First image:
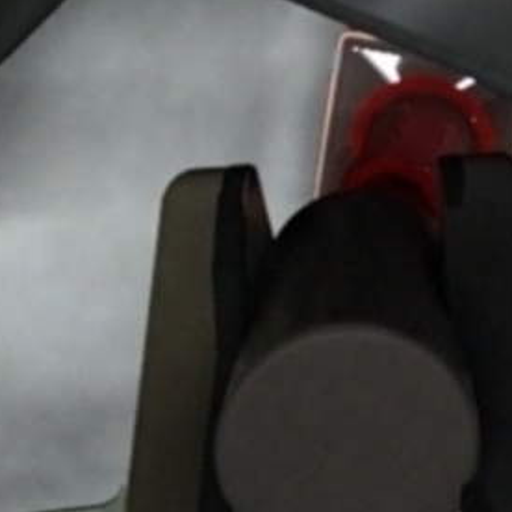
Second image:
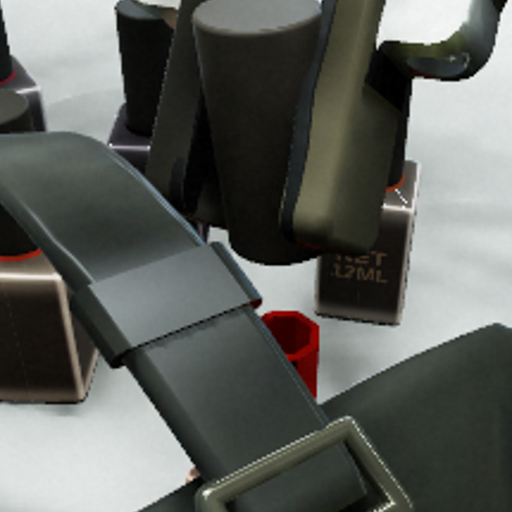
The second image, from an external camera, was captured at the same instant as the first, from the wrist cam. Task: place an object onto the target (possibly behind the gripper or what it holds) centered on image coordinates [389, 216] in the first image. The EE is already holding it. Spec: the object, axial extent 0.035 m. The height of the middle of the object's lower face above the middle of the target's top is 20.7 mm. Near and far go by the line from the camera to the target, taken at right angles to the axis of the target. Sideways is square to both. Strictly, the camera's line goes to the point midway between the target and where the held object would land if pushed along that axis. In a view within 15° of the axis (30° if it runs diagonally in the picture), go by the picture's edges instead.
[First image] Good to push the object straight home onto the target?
No. Swing the object's tail end 7° left and 3° farther from the camera, pivoting on its leading end. Then push it straight on.
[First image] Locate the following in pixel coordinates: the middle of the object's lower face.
[359, 279]
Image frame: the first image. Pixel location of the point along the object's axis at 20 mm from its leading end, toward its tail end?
[354, 364]
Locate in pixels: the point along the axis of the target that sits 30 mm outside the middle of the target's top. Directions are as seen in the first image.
[343, 316]
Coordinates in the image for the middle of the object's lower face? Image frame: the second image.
[284, 234]
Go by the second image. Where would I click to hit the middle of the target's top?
[283, 334]
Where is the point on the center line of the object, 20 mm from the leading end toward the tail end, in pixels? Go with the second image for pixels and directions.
[270, 114]
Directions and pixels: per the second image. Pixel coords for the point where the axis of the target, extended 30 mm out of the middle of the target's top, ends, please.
[285, 183]
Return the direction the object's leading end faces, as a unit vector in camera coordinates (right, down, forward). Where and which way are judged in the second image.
[0.03, 0.81, 0.59]
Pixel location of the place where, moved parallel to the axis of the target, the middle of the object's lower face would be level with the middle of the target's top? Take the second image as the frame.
[283, 334]
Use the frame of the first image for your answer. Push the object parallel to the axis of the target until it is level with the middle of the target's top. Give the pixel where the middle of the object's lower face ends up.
[389, 215]
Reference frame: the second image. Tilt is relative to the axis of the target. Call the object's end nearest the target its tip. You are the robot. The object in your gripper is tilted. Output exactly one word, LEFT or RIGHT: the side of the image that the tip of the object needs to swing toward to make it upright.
LEFT
